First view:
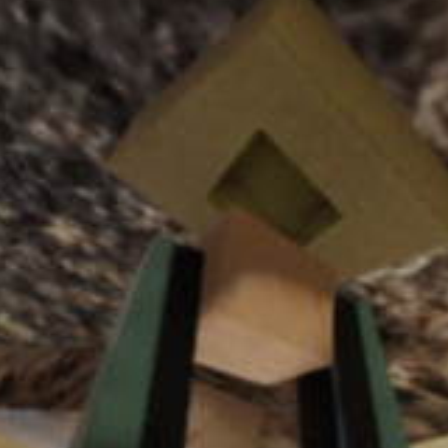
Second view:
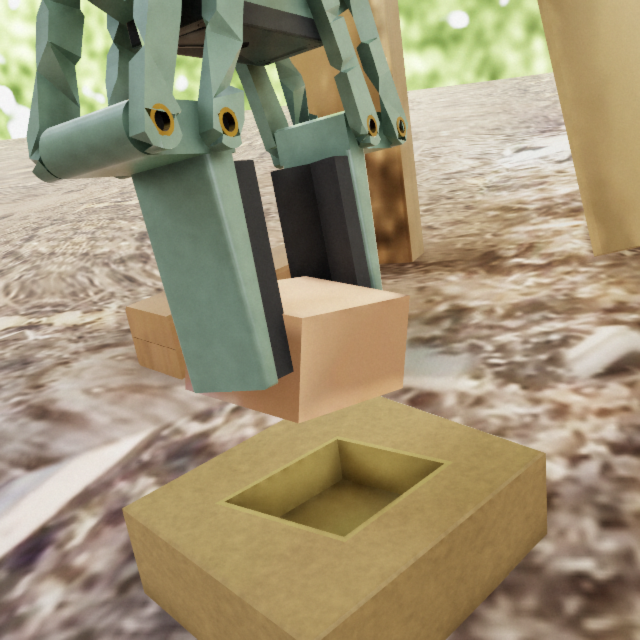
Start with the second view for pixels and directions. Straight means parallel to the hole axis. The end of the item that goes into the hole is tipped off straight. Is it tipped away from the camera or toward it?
toward

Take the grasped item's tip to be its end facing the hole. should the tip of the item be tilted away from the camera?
yes

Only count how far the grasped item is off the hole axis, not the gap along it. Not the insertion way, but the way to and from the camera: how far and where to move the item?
2 mm closer to the camera

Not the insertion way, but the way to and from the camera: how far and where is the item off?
2 mm too far from the camera

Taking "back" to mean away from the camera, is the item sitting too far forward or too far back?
too far back

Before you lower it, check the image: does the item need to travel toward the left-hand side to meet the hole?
No

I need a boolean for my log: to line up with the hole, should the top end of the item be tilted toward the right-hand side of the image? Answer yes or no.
no

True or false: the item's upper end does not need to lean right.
true
